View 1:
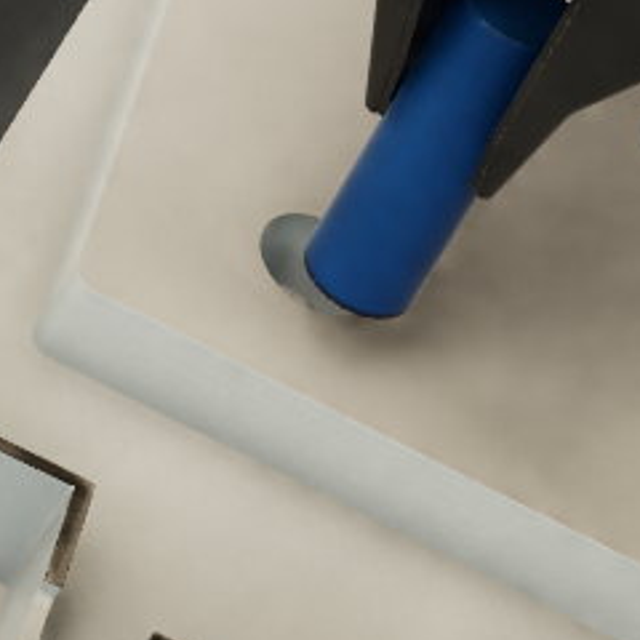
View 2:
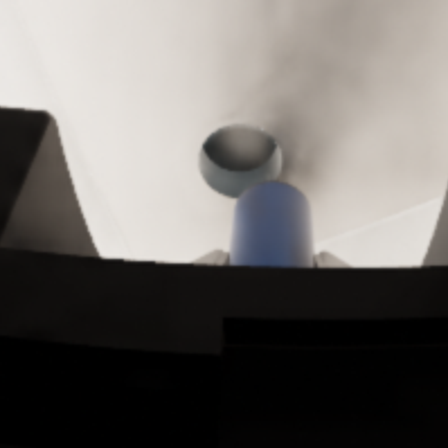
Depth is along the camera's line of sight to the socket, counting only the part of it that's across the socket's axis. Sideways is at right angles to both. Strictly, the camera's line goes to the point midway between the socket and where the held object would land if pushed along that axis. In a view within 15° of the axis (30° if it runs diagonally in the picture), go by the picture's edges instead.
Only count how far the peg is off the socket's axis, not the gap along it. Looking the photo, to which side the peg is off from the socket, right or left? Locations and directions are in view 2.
Right
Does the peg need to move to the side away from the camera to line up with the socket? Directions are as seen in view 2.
No
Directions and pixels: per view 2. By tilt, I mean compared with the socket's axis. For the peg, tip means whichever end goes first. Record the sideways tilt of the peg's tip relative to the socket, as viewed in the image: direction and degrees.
Right, 3.5°
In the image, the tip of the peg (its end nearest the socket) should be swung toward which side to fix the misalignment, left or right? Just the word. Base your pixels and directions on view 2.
left
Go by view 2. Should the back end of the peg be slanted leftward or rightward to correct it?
It should be slanted rightward.
